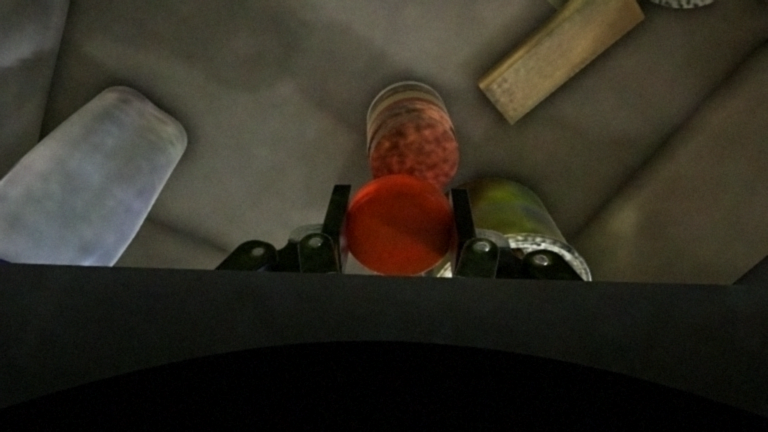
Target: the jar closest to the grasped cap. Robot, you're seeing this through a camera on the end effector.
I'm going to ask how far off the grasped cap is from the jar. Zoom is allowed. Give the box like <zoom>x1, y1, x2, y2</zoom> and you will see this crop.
<zoom>260, 120, 490, 350</zoom>
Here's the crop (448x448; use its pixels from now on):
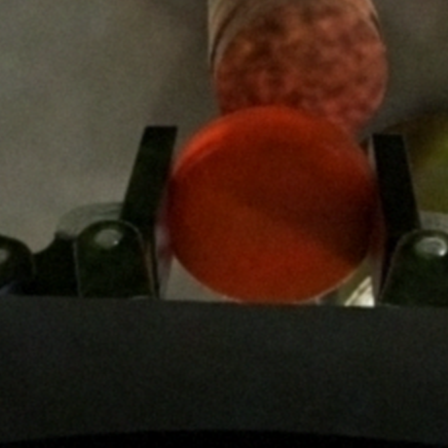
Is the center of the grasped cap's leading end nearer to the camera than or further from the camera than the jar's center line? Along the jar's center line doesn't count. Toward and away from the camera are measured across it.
Further
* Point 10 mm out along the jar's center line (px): (307, 103)
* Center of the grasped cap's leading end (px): (272, 197)
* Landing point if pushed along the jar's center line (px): (258, 122)
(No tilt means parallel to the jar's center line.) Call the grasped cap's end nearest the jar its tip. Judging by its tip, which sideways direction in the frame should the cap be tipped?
Left
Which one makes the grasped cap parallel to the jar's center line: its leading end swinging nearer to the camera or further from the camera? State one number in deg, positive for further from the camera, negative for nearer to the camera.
-3.0
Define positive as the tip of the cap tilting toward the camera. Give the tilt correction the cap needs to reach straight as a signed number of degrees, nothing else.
3.0
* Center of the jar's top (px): (301, 82)
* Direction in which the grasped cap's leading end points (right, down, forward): [0.06, -0.54, 0.84]
